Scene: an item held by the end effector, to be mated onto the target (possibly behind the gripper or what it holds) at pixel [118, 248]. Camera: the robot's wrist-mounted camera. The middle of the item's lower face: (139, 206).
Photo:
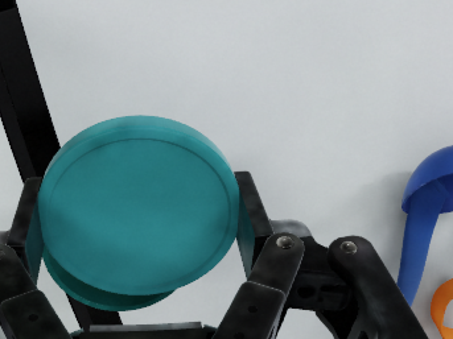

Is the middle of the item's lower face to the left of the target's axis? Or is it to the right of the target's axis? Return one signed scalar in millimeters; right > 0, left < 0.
+8.1
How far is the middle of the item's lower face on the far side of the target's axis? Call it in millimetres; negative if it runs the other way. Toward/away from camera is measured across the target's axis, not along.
-28.0
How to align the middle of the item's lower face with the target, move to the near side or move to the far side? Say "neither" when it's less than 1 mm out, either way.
Far side
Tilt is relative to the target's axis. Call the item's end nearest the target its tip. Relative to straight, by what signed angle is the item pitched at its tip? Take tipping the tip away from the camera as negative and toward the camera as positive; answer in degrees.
+10°
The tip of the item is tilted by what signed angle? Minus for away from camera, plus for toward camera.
+10°
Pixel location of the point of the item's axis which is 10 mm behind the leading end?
(139, 221)
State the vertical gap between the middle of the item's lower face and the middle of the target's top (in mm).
20.5 mm
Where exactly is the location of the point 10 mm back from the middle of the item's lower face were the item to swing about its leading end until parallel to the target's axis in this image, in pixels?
(139, 217)
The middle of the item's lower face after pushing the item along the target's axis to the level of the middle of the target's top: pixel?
(137, 187)
